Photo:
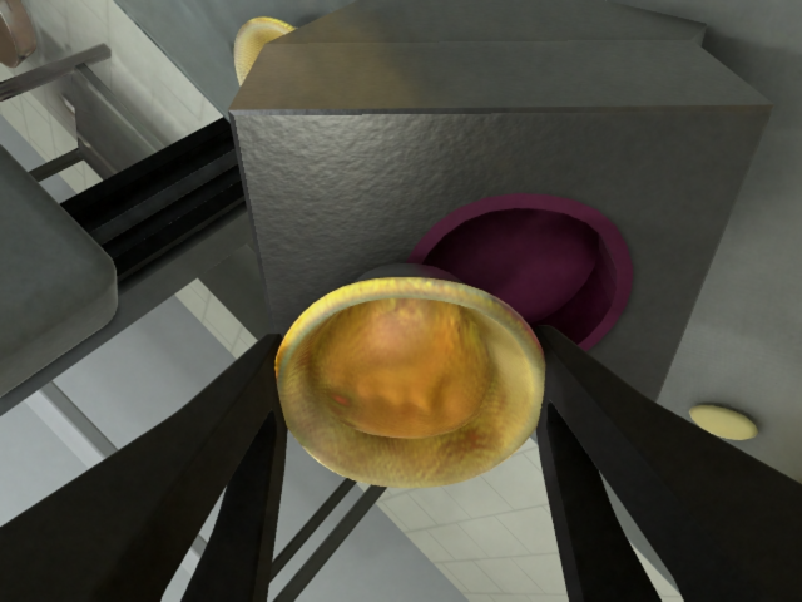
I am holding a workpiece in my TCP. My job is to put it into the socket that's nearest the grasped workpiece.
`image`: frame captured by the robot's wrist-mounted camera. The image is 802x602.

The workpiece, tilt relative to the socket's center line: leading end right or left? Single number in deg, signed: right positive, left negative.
-2

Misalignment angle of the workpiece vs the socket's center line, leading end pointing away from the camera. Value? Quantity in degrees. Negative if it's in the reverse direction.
5

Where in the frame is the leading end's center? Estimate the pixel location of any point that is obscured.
(406, 322)

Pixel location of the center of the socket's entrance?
(512, 297)

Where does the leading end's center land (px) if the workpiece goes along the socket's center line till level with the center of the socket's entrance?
(405, 311)

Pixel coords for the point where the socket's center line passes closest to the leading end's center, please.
(514, 308)
